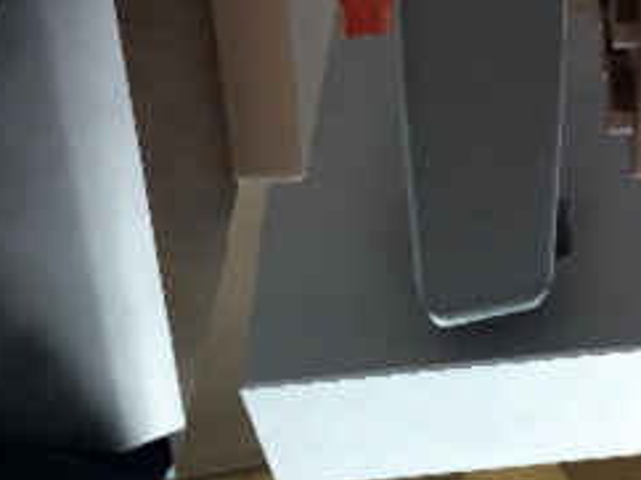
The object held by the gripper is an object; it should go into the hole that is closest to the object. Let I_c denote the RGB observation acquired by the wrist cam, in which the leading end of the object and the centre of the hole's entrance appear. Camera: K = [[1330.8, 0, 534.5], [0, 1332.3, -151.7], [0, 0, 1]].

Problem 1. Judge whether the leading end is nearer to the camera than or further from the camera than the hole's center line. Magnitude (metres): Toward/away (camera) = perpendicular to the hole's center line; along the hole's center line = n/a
nearer, 0.0099 m

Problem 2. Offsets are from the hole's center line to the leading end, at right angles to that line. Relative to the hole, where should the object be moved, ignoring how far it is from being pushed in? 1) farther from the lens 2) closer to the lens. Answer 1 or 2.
1

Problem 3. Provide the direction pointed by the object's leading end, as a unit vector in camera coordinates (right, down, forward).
[-0.02, 0.79, 0.62]

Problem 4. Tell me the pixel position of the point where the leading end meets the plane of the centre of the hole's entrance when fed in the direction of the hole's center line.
x=486, y=307

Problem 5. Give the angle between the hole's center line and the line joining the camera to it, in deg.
37°

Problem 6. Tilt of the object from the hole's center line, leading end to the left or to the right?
left

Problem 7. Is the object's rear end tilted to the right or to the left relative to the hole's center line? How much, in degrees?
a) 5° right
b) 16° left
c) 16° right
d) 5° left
a

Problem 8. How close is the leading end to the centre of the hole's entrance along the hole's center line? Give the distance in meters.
0.0027 m

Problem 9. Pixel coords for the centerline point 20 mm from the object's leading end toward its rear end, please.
x=482, y=183

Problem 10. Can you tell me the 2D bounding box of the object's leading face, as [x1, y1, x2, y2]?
[423, 261, 545, 327]

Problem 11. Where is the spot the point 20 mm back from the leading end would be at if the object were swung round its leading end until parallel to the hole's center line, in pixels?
x=464, y=181

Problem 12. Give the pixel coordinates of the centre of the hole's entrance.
x=502, y=232

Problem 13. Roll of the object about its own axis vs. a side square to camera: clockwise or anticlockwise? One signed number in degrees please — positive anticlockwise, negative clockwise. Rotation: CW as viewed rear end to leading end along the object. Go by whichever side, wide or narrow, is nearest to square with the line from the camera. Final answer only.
11

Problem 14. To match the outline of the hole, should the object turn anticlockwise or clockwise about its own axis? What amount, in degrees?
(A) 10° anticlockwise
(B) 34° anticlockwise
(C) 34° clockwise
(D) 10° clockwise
D

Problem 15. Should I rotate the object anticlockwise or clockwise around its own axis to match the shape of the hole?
clockwise

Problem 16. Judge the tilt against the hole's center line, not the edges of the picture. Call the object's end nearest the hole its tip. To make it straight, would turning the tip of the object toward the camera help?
Yes

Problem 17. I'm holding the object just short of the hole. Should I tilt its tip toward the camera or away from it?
Toward the camera.

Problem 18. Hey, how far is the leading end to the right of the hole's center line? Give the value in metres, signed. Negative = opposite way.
-0.0033

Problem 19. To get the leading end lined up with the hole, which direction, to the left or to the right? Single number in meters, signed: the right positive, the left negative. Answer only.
0.0033

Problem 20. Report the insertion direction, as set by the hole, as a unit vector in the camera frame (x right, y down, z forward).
[0.08, 0.79, 0.61]

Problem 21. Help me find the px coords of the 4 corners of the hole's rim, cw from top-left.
x=432, y=207, x=569, y=193, x=575, y=257, x=432, y=272
